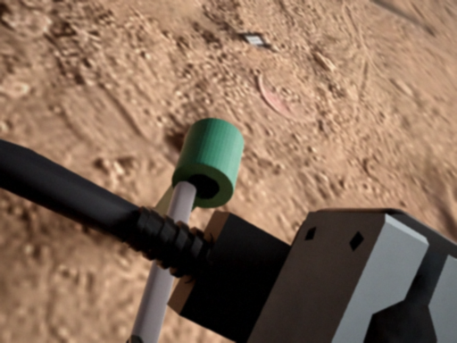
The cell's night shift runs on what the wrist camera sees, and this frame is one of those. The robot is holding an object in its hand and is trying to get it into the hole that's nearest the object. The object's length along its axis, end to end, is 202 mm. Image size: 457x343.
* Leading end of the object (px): (185, 189)
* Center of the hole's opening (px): (202, 186)
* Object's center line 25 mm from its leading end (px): (174, 228)
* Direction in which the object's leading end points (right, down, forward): [0.12, -0.64, 0.76]
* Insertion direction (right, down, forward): [0.16, -0.68, 0.72]
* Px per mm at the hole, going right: 2.2
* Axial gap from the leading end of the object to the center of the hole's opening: 1 mm
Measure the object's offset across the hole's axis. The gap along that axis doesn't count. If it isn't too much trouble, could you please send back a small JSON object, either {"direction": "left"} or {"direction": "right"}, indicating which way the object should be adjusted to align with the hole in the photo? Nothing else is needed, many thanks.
{"direction": "right"}
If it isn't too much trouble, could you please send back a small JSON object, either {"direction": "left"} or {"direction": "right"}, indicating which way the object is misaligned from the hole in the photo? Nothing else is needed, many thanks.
{"direction": "left"}
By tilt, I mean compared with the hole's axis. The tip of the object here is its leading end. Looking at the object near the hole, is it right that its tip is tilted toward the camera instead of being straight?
No
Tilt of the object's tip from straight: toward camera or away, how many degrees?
Away, 4°
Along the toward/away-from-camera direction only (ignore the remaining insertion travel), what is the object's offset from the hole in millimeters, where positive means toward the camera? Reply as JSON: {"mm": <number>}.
{"mm": -3}
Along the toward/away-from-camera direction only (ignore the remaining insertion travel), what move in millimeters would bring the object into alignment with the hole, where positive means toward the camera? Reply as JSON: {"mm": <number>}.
{"mm": 3}
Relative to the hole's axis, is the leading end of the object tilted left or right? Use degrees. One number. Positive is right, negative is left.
-1
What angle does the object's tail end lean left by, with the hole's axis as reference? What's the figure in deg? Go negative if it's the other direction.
-1
